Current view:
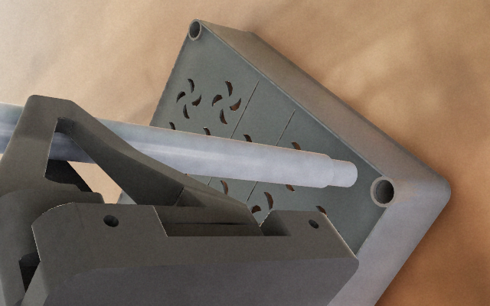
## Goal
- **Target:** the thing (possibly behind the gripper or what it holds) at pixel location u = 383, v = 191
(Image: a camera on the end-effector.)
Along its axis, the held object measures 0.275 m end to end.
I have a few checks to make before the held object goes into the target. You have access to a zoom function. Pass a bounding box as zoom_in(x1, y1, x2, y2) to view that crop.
zoom_in(270, 70, 450, 250)
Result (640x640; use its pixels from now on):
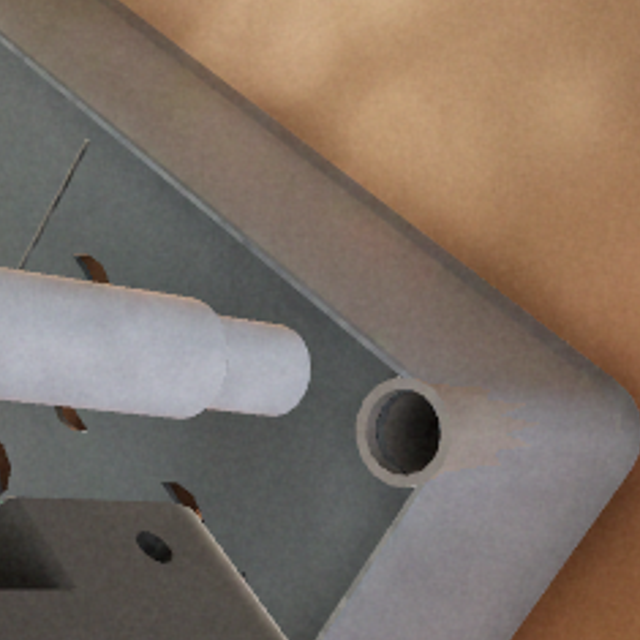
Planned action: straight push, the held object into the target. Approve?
No. Tilt the held object's rear end 4 degrees down in the image and 6 degrees closer to the camera, pivoting on its leading end. Shift the held object 8.7 mm down in the image and 3.1 mm farther from the camera. Then slide it straight in.
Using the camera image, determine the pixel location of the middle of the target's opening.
[402, 432]
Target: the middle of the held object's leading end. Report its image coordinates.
[274, 370]
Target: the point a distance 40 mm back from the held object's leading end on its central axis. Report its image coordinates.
[58, 341]
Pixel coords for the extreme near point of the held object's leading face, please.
[310, 369]
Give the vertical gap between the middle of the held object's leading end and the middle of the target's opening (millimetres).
37.0 mm
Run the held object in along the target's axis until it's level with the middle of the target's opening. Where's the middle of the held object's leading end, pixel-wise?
[420, 374]
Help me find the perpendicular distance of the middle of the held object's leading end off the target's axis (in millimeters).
9.2 mm
